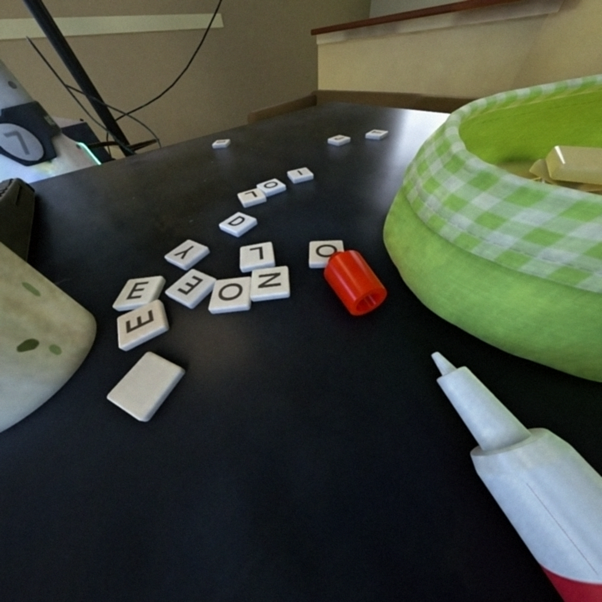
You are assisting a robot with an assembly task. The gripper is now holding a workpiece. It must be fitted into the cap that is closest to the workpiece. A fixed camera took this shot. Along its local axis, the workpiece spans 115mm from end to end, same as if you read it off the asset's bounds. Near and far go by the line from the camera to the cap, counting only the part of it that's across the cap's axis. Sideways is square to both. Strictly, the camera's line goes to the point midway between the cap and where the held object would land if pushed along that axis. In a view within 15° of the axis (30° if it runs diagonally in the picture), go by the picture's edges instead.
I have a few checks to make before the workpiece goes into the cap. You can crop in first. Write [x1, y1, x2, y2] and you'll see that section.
[250, 270, 540, 560]
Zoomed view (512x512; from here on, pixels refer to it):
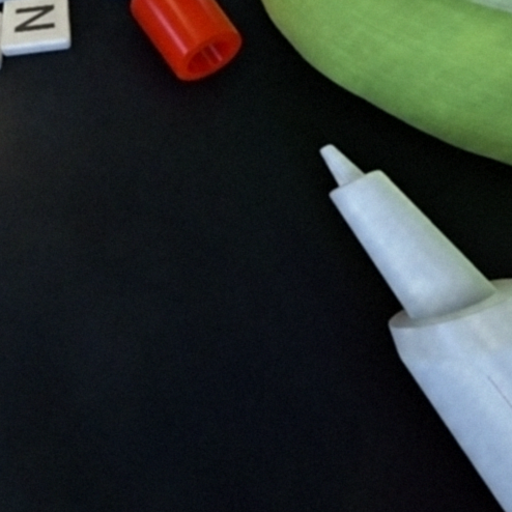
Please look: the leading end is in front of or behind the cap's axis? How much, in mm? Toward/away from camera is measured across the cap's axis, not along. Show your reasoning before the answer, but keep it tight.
Leading end at (325, 147), cap at (209, 58)
Gap along the axis ≈ 26.7 mm
Pushed straight in, it lands at (231, 34)
Its miss has a component of 7.0 px toward the viewer
Scale that way ≈ 2.12 px/mm
Offset = 7.0 / 2.12 = 3.3 mm
Final answer: 3.3 mm in front
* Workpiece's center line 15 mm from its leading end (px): (402, 243)
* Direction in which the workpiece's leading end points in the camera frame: [-0.32, -0.73, 0.60]
